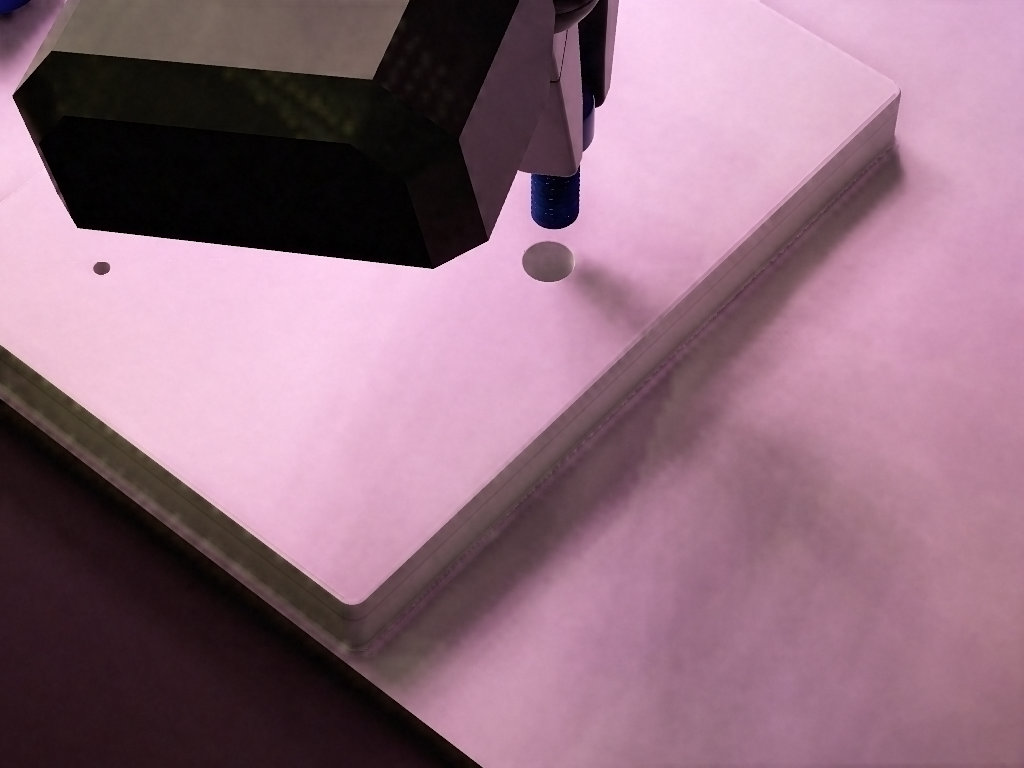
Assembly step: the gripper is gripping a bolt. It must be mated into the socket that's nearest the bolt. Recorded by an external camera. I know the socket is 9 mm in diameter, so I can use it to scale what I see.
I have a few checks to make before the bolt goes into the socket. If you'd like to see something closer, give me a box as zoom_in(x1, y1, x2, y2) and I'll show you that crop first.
zoom_in(470, 170, 640, 340)
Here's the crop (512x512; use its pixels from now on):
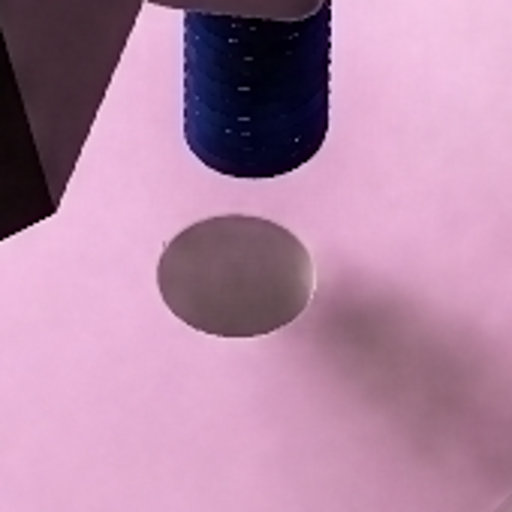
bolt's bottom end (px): (256, 129)
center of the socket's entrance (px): (236, 275)
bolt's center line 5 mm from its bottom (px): (257, 71)
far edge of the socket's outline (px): (237, 215)
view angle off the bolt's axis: 41°
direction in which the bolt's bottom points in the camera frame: [0.00, 0.61, 0.79]
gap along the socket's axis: 8.5 mm
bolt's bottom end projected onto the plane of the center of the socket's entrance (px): (254, 225)
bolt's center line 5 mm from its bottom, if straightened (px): (257, 72)
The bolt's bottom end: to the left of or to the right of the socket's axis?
right
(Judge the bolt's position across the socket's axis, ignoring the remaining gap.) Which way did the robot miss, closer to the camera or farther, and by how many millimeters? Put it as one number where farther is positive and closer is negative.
+3.8 mm
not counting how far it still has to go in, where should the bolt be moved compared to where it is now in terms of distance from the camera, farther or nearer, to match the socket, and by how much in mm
nearer, 3.8 mm
